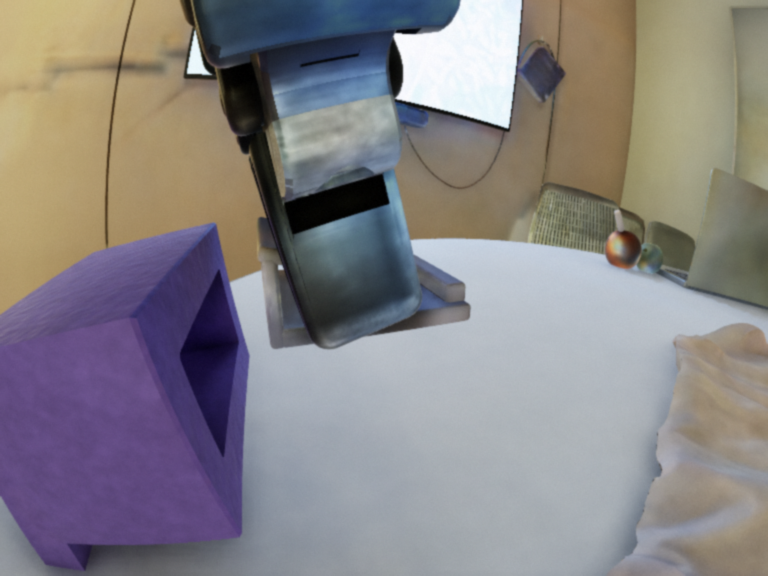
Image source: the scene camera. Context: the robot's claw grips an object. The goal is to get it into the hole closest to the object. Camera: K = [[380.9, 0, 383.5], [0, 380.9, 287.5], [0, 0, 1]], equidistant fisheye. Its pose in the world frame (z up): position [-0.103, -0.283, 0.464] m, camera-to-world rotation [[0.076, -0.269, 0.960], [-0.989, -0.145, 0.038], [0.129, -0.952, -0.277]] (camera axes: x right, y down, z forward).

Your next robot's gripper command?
Swing the object's tail end 5 deg toward the top of the picture and 6 deg to the near side, pivoting on its leading end. Move the object 14.0 mm toward the bottom of the picture and 11.5 mm to the near side. Then slide it straight in.
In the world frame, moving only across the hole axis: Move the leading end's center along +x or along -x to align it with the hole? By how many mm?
13.7 mm -x
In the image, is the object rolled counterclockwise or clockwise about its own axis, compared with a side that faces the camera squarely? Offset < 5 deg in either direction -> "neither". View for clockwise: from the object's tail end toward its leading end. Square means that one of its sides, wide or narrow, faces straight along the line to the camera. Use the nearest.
Counterclockwise
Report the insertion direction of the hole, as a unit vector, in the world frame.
[-0.33, 0.91, -0.25]
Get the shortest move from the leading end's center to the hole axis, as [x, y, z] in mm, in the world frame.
[-13.7, -7.5, -9.2]
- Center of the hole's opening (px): [217, 346]
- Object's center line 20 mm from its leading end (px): [344, 262]
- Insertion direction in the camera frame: [-0.96, 0.19, -0.21]
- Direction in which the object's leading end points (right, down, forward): [-0.95, 0.11, -0.30]
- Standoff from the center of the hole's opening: 10.5 mm
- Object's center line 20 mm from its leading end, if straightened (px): [344, 254]
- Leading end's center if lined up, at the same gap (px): [267, 336]
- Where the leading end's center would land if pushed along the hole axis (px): [216, 279]
